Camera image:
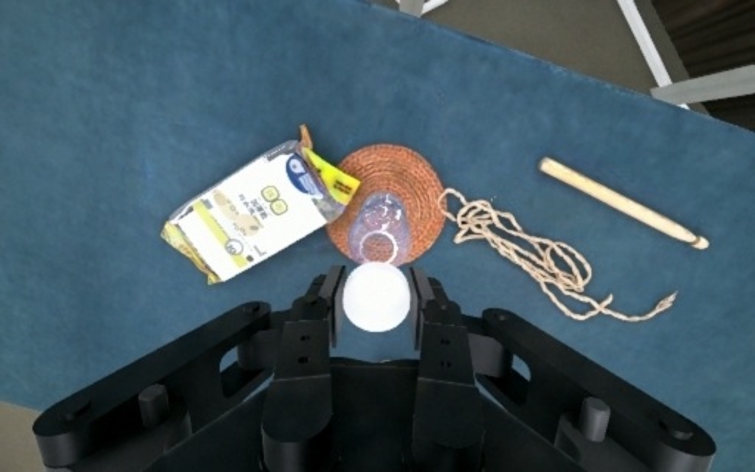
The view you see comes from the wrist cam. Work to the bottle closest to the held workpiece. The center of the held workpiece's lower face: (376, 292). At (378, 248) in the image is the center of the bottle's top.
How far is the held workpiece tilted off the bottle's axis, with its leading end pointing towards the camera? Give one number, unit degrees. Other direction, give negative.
-0.5

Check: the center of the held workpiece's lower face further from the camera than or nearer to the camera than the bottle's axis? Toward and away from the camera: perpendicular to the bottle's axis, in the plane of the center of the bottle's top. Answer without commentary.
Nearer

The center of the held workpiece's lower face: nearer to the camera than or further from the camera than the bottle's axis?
Nearer
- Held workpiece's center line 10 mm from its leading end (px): (376, 301)
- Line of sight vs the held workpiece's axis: 24.8°
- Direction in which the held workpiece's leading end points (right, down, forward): [0.01, -0.26, 0.97]

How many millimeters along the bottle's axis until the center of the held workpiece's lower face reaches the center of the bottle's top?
Unclear at this size: probably 83 to 110 mm. A closer look would settle it.
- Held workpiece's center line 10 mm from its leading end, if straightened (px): (375, 301)
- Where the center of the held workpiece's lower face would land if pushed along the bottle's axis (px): (382, 236)
